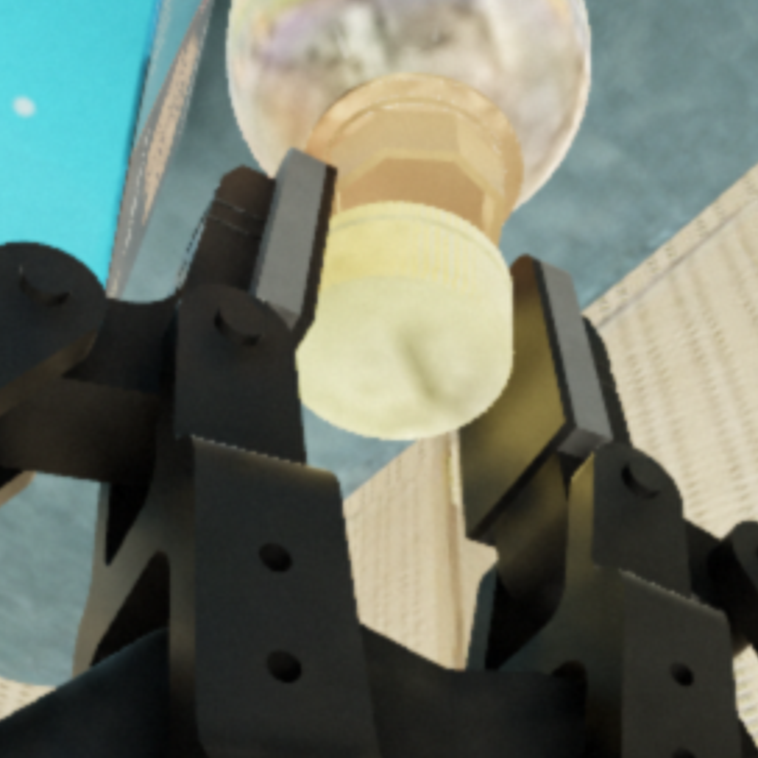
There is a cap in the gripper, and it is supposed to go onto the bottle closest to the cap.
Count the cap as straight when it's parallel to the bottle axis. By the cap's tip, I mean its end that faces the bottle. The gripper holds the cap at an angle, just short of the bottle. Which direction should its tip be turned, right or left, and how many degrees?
Left, 3 degrees

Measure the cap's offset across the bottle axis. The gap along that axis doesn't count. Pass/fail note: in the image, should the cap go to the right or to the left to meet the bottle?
To the right

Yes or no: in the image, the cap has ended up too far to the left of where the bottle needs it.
Yes

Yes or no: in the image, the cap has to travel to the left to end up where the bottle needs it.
No

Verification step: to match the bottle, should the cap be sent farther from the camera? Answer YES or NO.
NO

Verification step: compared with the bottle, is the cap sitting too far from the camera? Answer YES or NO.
YES
